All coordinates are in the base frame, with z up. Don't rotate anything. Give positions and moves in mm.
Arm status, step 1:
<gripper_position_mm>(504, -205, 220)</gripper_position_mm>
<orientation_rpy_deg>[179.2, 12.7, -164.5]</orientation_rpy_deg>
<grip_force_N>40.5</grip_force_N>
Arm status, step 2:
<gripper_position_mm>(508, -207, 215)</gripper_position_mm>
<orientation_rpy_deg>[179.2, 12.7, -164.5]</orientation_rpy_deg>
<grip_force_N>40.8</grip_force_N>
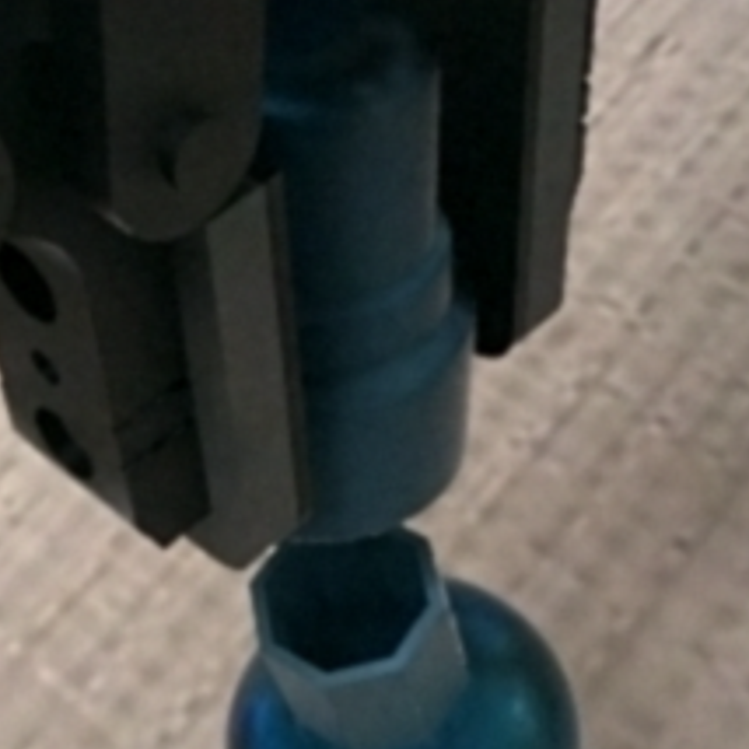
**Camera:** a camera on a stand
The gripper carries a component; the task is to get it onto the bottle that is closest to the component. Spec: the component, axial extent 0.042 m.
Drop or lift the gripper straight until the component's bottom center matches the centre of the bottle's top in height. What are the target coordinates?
(508, -207, 197)
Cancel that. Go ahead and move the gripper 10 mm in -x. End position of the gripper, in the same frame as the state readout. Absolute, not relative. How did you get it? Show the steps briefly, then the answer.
Now at (508, -207, 215)
Move by (-10, 0, 0)
x: 508 - 10 = 498
y: -207 + 0 = -207
z: 215 + 0 = 215
Answer: (498, -207, 215)
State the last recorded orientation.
[179.2, 12.7, -164.5]
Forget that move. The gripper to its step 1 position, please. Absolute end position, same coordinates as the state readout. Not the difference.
(504, -205, 220)
